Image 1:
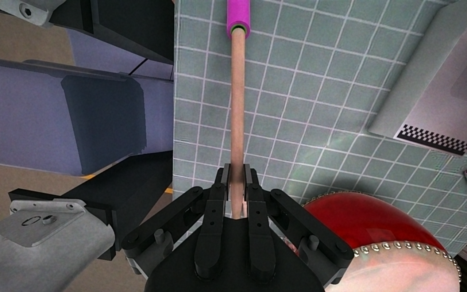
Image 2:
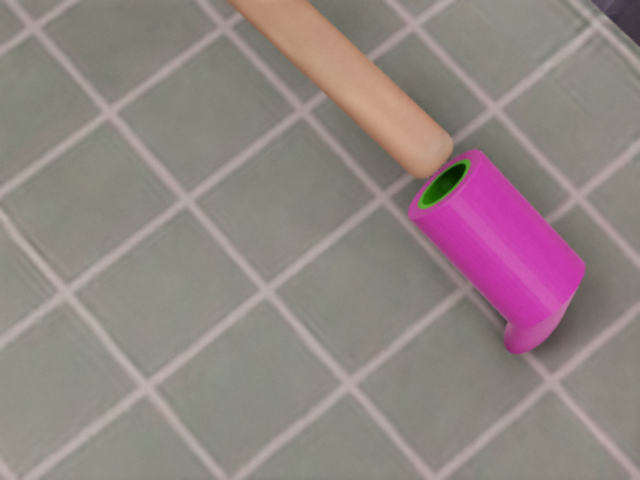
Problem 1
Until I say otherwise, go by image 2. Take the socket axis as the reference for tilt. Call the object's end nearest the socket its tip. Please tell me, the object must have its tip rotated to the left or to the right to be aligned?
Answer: To the left.
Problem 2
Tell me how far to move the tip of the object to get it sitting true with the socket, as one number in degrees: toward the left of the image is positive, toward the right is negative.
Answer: 3°
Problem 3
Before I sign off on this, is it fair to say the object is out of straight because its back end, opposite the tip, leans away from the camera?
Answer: Yes
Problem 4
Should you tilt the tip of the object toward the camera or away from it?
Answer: away
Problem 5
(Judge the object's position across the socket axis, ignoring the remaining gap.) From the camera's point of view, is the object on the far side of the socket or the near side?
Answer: The near side
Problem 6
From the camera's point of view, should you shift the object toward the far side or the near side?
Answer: The far side
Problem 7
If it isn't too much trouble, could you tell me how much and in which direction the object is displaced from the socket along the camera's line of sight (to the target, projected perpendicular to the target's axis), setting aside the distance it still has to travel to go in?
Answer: 7 mm toward the camera
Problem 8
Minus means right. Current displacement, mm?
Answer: -3 mm
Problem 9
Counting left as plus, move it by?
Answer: 3 mm
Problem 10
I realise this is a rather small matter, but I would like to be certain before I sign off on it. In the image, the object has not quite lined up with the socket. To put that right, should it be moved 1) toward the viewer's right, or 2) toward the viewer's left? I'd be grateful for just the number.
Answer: 2
